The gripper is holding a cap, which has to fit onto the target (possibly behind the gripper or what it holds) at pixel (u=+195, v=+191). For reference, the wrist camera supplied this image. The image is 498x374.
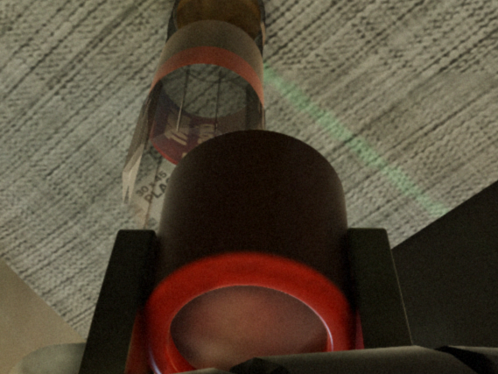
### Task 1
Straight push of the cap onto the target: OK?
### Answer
Not yet. Swing the cap's back end 4° nearer to the camera, pivoting on its leading end. Move the cap 13 mm to the left and 1 mm further from the camera. Then push it straight on.
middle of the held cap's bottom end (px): (254, 206)
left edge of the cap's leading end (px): (163, 200)
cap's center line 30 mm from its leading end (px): (252, 309)
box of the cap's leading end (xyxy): [164, 128, 345, 275]
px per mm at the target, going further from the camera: 3.8
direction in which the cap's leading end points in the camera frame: [0.06, -0.50, 0.87]
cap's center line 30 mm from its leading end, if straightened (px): (255, 302)
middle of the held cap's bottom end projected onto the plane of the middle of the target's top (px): (253, 189)
